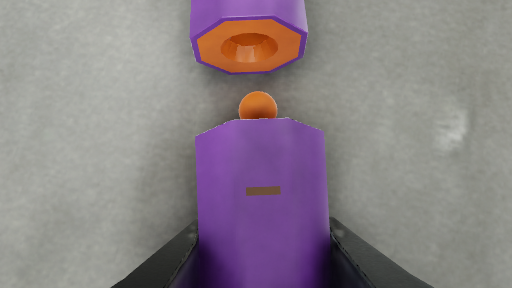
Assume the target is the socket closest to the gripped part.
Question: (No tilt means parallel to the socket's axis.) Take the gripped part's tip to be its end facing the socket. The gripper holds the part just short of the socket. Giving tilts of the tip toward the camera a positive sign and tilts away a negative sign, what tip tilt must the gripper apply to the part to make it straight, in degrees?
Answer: +2°
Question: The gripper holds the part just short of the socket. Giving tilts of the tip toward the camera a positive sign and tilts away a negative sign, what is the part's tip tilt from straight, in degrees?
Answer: -2°
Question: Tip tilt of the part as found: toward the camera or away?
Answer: As found, the tip is tilted 2° away from the camera.
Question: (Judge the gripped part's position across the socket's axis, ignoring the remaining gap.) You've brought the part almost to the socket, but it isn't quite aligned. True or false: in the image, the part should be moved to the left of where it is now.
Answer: True
